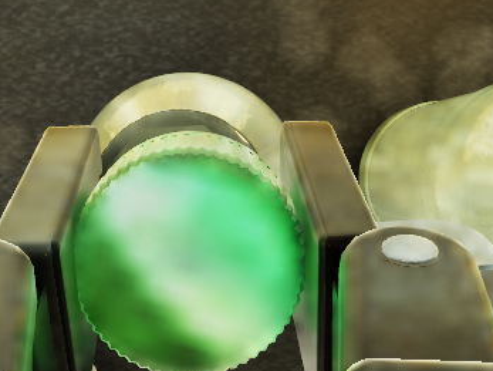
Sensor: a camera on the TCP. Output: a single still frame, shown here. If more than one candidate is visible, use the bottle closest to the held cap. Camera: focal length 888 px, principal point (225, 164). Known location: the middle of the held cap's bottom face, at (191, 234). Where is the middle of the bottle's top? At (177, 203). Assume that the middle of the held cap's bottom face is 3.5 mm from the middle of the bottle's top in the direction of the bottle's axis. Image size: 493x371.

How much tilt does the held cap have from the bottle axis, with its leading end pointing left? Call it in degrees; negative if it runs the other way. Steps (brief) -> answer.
Leading end at (191, 234)
10 mm back along its center line: (189, 254)
If it were straight, that would be at (190, 241)
The difference has a component of 0.4 px left
At about 8.76 px/mm, that's 0.4 / 8.76 = 0.0 mm
Its tail end leans asin(0.0 / 10) = 0° that way
Answer: 0
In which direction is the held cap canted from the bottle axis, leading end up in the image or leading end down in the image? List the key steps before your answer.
Leading end at (191, 234)
10 mm back along its center line: (189, 254)
If it were straight, that would be at (190, 241)
The difference has a component of 12.7 px down in the image
At about 8.75 px/mm, that's 12.7 / 8.75 = 1.5 mm
Its tail end leans asin(1.5 / 10) = 9° that way, so its leading end points up in the image
Answer: Up
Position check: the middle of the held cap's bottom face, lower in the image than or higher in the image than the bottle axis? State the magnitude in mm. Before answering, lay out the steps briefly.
Leading end at (191, 234), bottle at (177, 203)
Gap along the axis ≈ 3.5 mm
Pushed straight on, it lands at (191, 232)
Its miss has a component of 28.8 px down in the image
Scale that way ≈ 7.73 px/mm
Offset = 28.8 / 7.73 = 3.7 mm
Answer: Lower, 3.7 mm
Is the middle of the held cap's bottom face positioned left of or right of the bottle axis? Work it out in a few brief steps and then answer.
Leading end at (191, 234), bottle at (177, 203)
Gap along the axis ≈ 3.5 mm
Pushed straight on, it lands at (191, 232)
Its miss has a component of 14.8 px right
Scale that way ≈ 7.74 px/mm
Offset = 14.8 / 7.74 = 1.9 mm
Answer: Right
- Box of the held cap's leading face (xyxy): [87, 131, 295, 334]
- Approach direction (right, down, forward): [-0.02, 0.00, 1.00]
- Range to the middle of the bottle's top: 11.5 cm
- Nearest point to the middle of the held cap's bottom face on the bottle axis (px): (176, 204)
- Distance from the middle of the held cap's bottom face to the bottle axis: 4.2 mm
